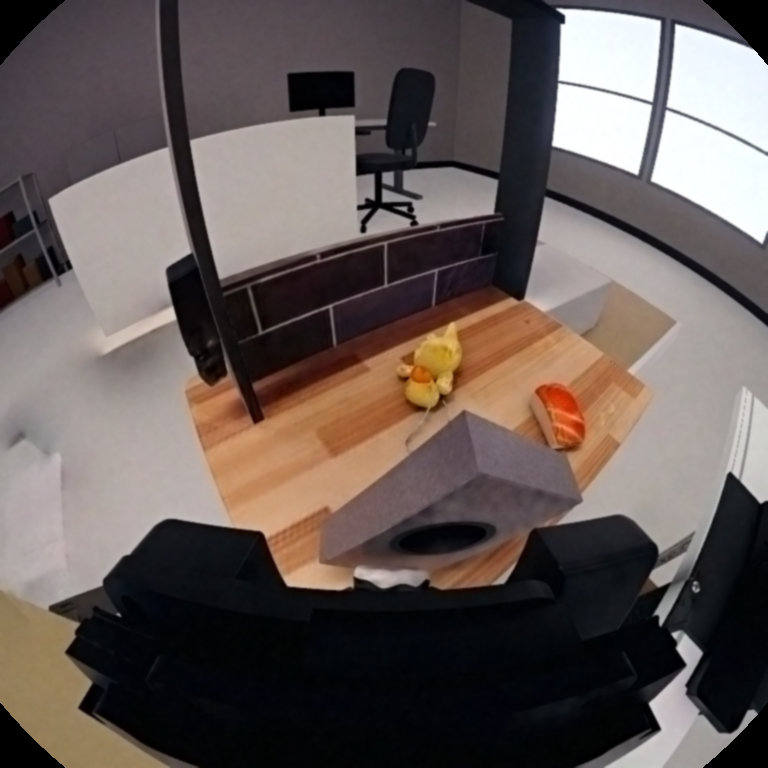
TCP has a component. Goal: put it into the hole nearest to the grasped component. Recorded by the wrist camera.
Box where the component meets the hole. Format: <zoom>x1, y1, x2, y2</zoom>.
<zoom>190, 380, 520, 710</zoom>
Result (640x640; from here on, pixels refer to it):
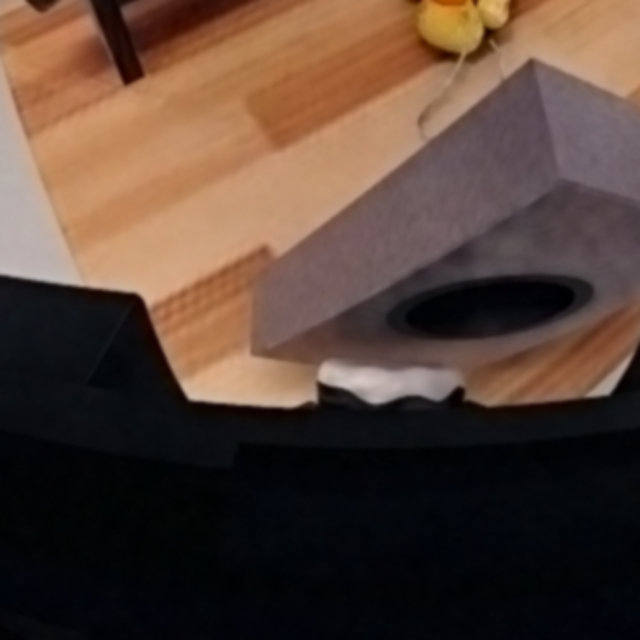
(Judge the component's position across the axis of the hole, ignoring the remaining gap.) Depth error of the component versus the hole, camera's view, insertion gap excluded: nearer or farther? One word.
farther
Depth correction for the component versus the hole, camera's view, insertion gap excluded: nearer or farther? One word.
nearer
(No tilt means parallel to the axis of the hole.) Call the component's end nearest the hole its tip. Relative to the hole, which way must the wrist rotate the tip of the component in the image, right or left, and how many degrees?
Left, 7 degrees
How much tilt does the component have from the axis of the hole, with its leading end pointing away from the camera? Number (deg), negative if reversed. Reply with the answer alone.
-15
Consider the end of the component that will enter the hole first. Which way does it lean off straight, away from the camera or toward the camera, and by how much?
Toward the camera, 15°
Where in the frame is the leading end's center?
(390, 361)
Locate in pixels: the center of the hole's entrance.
(490, 311)
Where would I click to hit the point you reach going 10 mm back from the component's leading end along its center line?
(389, 402)
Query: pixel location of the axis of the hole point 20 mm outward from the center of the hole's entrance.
(501, 397)
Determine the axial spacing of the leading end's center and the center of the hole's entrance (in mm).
6.6
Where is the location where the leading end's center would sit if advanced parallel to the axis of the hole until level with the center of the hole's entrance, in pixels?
(389, 335)
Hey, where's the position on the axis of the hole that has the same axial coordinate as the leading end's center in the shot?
(494, 339)
